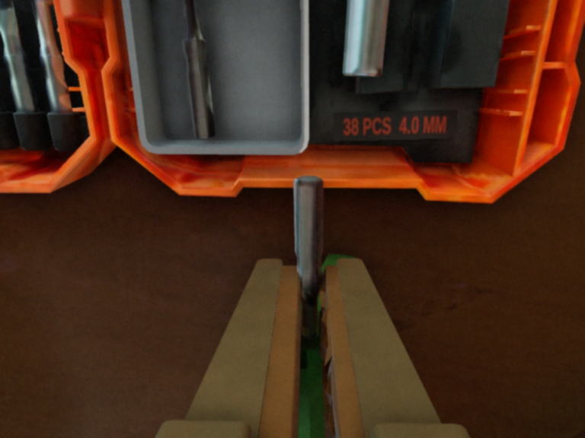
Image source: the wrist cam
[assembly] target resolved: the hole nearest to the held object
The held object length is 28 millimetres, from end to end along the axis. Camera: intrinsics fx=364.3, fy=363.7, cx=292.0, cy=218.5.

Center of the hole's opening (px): [297, 358]
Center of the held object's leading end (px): [309, 335]
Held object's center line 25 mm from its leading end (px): [308, 197]
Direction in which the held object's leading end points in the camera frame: [0.02, 0.94, 0.33]
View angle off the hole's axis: 49°
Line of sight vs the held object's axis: 53°
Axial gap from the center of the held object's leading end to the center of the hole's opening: 2 mm
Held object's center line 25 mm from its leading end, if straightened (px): [306, 197]
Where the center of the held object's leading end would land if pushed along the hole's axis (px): [310, 346]
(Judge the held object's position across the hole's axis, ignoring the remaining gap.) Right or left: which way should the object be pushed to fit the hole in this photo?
It should be pushed to the left.
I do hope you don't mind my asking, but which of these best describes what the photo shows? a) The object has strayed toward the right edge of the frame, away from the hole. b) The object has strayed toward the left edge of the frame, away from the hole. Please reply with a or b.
a
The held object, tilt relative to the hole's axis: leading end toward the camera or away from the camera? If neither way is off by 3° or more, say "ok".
ok
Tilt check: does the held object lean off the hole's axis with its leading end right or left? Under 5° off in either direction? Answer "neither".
neither
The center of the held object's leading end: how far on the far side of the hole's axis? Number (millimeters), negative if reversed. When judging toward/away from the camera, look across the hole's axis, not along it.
3
